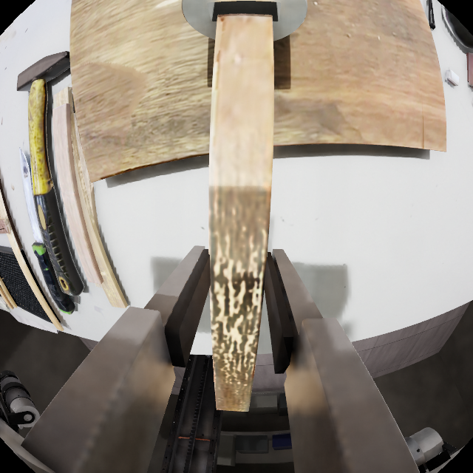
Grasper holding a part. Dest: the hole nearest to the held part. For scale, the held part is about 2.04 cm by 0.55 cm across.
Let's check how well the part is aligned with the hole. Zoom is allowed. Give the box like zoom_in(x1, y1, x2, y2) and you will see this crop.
zoom_in(100, 0, 350, 250)
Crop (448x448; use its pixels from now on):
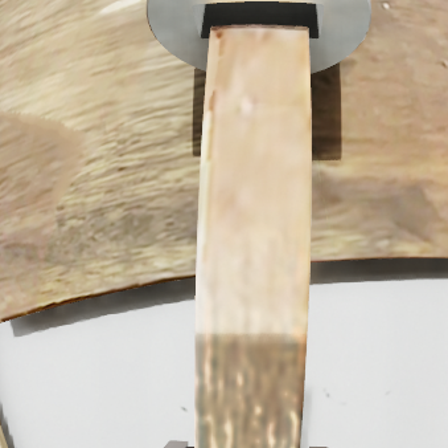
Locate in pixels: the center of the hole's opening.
(258,19)
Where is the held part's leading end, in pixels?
(259,31)
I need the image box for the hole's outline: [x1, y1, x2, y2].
[191, 4, 324, 38]
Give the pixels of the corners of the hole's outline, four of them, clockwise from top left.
(191,5), (324,4), (319,38), (199,38)
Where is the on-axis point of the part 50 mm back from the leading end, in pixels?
(254,232)
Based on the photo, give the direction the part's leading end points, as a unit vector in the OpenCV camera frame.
[0.03, -0.96, -0.28]
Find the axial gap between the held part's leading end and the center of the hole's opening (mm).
0.4 mm
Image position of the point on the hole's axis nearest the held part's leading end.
(258,20)
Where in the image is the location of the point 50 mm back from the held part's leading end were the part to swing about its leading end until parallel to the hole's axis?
(253,225)
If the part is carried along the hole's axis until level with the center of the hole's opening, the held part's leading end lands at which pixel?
(259,30)
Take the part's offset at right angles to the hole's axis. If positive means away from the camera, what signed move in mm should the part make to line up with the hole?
-3.6 mm
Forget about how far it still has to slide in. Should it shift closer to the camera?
Yes
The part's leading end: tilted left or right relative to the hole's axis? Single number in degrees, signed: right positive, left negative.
0
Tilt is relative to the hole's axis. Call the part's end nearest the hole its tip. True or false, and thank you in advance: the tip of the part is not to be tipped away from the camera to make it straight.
False
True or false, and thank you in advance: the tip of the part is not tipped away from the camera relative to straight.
True
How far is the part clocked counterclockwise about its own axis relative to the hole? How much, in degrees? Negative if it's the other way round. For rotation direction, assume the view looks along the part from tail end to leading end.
-1
